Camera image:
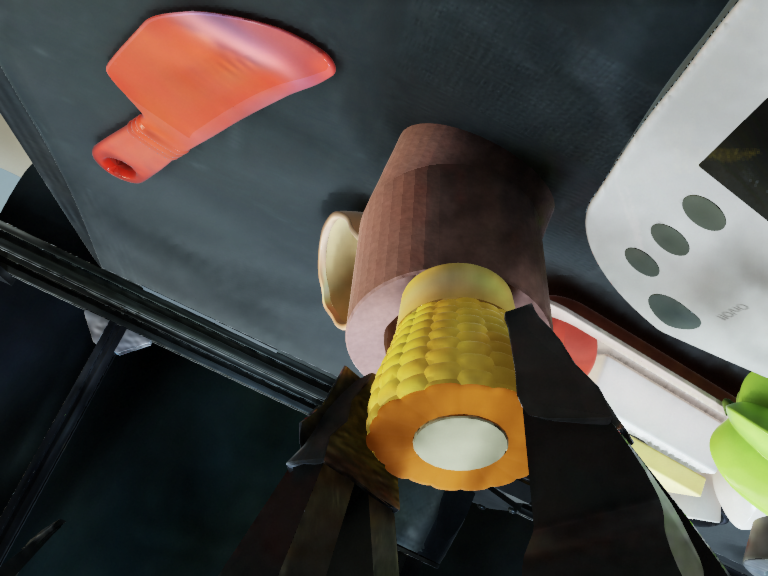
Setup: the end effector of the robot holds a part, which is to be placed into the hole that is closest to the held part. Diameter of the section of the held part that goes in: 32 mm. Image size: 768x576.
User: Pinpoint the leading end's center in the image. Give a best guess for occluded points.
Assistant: x=456, y=301
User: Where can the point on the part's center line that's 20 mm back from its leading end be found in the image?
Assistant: x=458, y=368
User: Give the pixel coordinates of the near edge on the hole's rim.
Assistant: x=448, y=298
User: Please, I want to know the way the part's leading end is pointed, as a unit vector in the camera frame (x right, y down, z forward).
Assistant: [0.05, -0.70, 0.71]
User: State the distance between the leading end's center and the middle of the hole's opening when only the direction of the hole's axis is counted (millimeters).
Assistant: 1
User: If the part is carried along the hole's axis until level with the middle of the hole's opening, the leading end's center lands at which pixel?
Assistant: x=456, y=298
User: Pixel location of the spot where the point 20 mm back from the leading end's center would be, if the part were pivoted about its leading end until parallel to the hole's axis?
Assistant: x=456, y=367
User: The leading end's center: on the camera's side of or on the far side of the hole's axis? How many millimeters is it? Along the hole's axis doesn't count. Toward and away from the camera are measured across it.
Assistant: 17 mm to the camera's side
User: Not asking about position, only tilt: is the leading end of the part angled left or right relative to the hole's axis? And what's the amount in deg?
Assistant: 1.0 degrees left
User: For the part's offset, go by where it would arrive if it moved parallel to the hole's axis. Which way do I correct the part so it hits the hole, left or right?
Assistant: left
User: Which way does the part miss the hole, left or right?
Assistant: right
